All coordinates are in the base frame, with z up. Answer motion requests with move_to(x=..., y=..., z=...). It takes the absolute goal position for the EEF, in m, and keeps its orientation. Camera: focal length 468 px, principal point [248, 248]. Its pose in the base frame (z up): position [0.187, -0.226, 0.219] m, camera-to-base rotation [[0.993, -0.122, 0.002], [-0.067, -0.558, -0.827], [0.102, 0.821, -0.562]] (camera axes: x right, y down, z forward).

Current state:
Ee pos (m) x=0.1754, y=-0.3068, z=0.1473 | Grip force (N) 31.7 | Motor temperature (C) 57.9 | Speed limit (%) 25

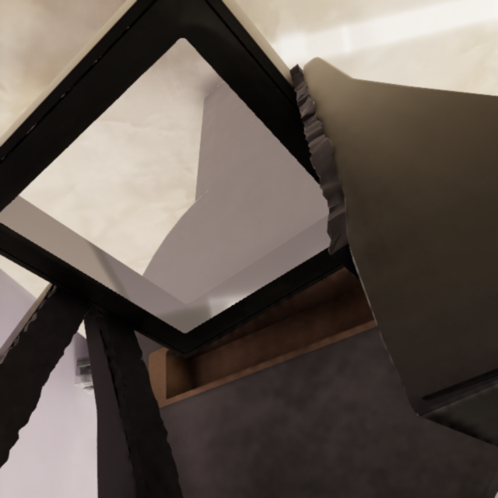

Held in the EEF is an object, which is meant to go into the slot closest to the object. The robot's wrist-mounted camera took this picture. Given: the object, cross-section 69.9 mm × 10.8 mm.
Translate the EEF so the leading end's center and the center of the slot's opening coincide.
move_to(x=0.1675, y=-0.3255, z=0.1520)
